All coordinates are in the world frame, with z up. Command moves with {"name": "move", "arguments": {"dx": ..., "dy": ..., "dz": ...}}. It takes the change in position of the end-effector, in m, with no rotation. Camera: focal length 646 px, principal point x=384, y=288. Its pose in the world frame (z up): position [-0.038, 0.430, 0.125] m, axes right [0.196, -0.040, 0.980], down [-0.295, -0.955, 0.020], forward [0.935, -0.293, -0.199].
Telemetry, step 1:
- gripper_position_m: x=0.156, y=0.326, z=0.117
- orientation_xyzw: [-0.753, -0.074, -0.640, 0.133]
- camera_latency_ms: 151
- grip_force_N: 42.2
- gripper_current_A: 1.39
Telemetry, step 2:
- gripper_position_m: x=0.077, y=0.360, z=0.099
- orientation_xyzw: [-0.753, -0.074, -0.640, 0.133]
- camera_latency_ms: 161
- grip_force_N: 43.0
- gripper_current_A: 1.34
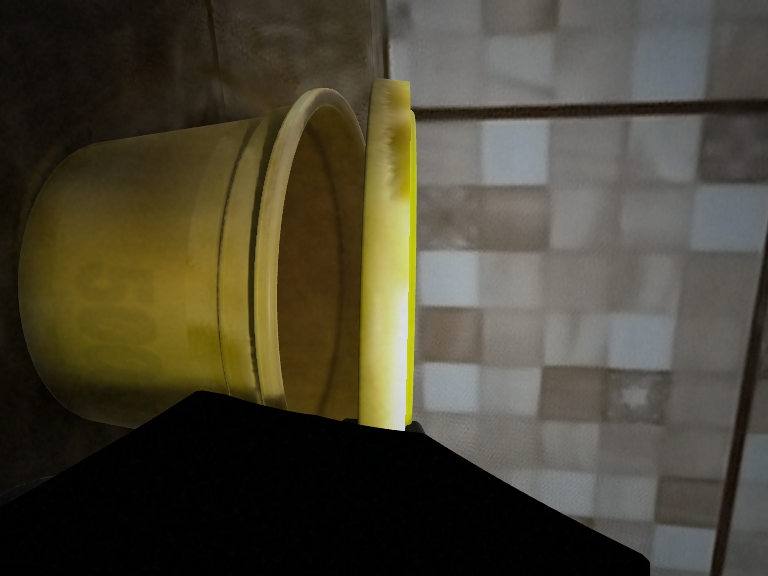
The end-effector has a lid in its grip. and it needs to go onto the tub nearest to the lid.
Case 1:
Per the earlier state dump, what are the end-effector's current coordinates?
x=0.077, y=0.360, z=0.099

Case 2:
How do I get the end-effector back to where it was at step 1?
{"name": "move", "arguments": {"dx": 0.079, "dy": -0.034, "dz": 0.018}}

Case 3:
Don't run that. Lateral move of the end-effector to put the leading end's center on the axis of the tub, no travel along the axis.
{"name": "move", "arguments": {"dx": 0.019, "dy": 0.000, "dz": 0.000}}

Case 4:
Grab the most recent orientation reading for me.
[-0.753, -0.074, -0.640, 0.133]
